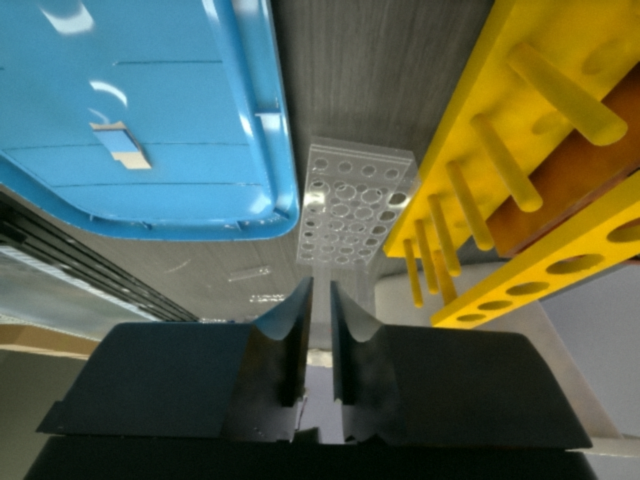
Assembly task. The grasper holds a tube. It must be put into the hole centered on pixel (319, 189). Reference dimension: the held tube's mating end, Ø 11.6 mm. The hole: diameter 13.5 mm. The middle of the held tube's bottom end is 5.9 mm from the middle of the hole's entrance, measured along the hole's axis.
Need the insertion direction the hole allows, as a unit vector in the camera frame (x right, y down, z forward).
[0.04, -0.83, 0.56]
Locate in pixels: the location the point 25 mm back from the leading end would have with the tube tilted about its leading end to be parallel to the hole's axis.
[321, 234]
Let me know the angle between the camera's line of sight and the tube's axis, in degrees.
63.2
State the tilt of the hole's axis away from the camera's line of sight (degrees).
43.8
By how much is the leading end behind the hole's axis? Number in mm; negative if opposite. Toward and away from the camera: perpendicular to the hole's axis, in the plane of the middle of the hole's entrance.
9.8
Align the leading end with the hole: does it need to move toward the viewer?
Yes
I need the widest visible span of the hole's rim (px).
20
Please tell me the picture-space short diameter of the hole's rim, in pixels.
14
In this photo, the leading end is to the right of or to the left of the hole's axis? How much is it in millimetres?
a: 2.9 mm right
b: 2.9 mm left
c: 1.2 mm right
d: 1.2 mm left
a
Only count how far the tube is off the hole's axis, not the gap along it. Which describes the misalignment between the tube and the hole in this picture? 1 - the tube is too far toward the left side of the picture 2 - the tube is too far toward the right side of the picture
2
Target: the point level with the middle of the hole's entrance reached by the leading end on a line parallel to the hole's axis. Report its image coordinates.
[323, 199]
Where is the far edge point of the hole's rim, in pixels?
[319, 196]
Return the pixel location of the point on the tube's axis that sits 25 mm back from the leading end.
[322, 239]
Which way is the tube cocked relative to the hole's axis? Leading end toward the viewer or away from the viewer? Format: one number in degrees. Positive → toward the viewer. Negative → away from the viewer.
15.5
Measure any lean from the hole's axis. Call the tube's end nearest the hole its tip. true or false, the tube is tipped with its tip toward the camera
true
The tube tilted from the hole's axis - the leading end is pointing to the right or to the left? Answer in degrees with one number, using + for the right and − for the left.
-1.4
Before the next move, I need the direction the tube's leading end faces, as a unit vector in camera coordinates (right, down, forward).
[0.02, -0.95, 0.32]
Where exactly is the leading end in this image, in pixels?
[322, 205]
